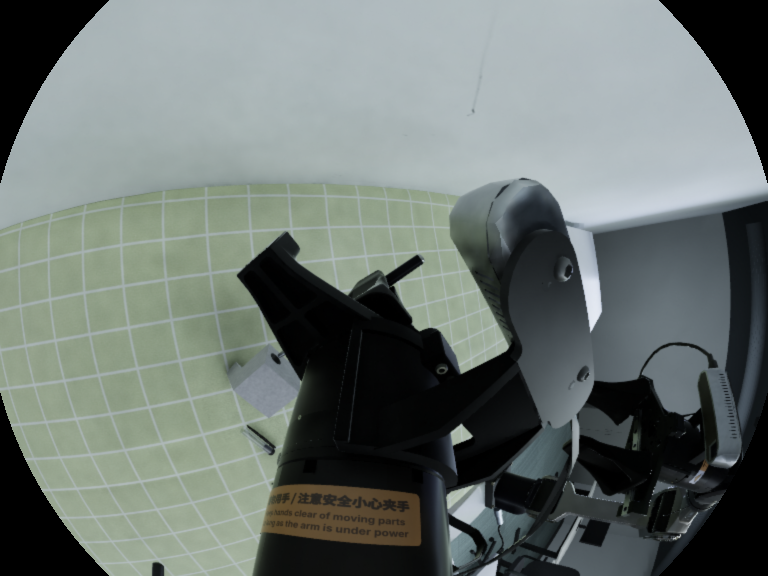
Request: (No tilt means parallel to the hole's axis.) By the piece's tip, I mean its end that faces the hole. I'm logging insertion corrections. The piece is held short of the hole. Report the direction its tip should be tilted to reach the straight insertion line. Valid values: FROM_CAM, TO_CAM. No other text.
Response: TO_CAM
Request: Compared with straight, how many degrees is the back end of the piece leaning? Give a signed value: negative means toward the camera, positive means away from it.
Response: -7.6°
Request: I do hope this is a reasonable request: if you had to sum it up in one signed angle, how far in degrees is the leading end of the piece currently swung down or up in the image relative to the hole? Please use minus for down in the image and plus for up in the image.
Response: +4.8°
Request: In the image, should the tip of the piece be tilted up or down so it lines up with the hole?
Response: down
